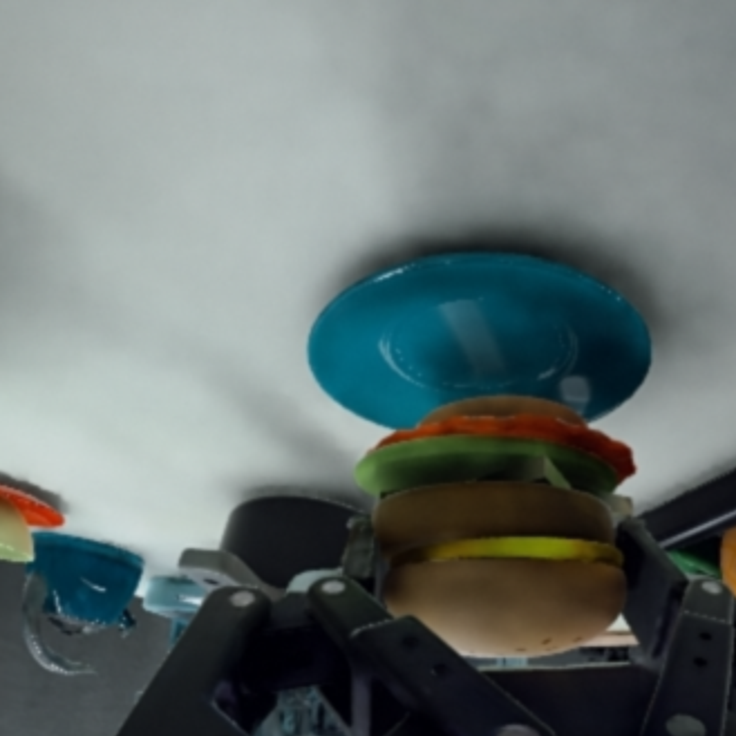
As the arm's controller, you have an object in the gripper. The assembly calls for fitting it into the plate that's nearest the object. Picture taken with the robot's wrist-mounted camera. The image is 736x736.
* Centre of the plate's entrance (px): (478, 373)
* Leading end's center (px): (501, 426)
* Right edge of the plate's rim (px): (638, 374)
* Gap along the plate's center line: 11.5 mm
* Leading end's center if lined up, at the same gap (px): (479, 408)
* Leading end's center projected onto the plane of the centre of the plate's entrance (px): (501, 392)

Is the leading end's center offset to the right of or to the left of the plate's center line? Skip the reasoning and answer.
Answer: Right

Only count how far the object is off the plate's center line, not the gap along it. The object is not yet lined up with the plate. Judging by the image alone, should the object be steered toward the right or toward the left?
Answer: Toward the left

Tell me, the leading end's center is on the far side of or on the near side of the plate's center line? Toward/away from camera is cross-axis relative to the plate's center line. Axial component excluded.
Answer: Far side

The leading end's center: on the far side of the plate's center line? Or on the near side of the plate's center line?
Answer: Far side

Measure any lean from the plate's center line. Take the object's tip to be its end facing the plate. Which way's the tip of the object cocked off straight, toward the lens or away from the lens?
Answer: Toward

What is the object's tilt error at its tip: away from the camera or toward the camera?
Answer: The tip is off by 4° toward the camera.

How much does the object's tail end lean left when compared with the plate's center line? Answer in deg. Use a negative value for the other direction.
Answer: -1
